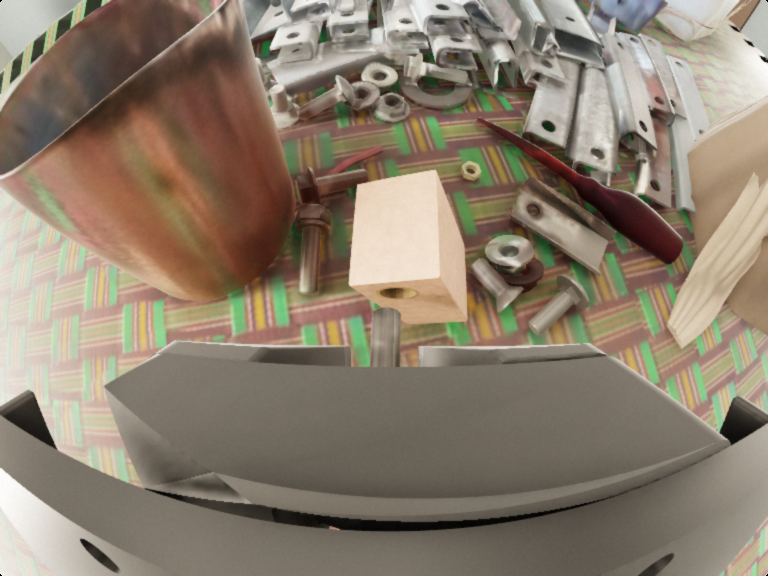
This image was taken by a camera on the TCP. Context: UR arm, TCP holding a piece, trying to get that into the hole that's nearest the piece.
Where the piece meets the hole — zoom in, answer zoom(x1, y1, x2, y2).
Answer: zoom(320, 260, 430, 370)
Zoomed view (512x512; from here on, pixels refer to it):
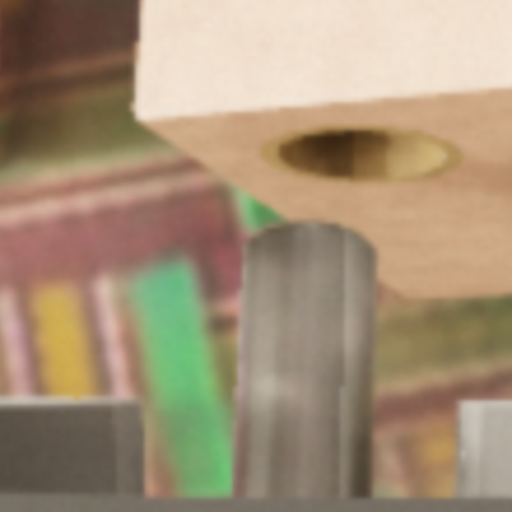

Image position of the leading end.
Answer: x=310, y=236

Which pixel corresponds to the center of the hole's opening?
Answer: x=361, y=156

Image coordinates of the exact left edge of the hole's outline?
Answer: x=276, y=153

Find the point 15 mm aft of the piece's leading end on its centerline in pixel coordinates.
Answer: x=304, y=428

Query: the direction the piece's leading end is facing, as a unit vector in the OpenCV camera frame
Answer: [0.03, -0.93, 0.37]

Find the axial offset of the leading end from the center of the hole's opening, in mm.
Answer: 6.6 mm

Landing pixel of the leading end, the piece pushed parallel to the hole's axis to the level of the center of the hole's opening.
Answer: x=313, y=153

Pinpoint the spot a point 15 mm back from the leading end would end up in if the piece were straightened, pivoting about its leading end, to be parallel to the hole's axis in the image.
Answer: x=303, y=431

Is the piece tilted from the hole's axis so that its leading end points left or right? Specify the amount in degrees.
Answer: 0°

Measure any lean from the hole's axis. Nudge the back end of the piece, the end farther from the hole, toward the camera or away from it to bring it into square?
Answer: Away from it

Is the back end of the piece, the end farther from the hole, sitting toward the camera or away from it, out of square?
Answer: Toward the camera
